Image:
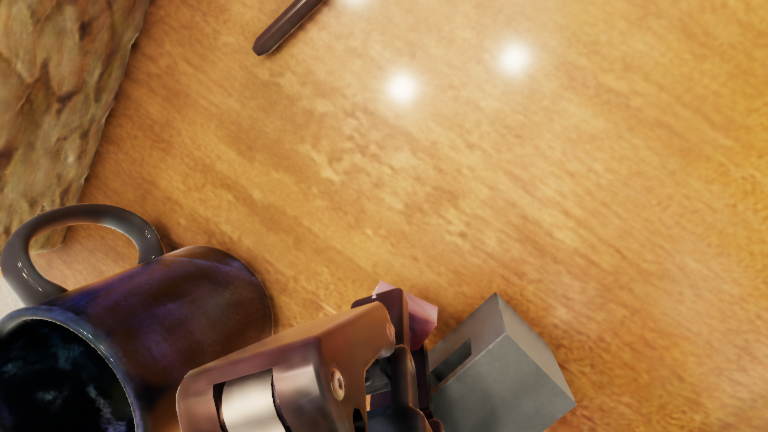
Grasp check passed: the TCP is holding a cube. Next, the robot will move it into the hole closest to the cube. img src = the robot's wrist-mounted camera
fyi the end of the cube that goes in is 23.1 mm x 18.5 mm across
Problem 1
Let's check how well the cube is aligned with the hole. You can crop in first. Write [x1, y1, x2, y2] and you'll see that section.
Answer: [340, 272, 500, 432]
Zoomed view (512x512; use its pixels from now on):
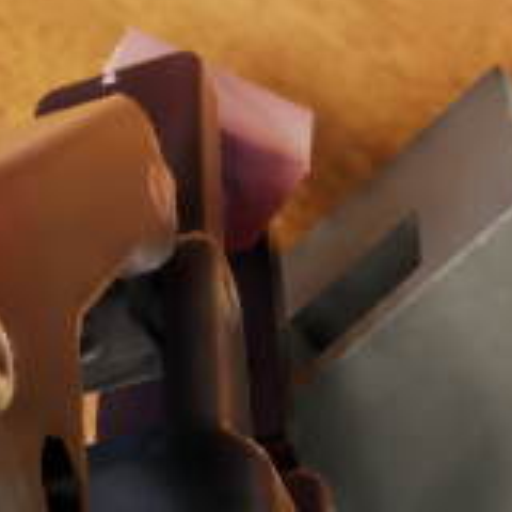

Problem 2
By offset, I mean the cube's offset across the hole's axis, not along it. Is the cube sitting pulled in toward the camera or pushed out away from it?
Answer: Pushed out away from the camera, 3.4 mm.

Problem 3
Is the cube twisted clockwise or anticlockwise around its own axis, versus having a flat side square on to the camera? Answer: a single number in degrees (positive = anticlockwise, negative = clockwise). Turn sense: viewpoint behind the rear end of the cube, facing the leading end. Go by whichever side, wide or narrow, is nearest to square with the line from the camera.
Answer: -23.5

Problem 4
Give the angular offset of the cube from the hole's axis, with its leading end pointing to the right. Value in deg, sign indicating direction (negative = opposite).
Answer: 12.7

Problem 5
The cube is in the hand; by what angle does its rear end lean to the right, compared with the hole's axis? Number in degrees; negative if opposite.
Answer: -12.7

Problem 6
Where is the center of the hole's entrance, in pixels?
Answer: [350, 295]

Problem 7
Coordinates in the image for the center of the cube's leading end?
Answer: [261, 207]

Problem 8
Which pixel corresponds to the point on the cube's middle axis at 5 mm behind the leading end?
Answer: [229, 186]

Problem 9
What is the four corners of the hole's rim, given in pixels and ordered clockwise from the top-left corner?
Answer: [288, 320], [418, 205], [421, 266], [276, 392]

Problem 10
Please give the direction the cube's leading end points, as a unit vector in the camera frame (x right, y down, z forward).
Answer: [0.84, 0.54, -0.02]

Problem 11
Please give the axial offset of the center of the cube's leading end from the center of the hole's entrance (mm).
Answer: 14.9 mm

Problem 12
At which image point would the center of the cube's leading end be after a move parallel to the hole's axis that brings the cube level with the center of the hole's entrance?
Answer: [343, 291]

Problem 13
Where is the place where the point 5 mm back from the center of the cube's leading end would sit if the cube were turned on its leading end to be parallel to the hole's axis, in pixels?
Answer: [234, 179]
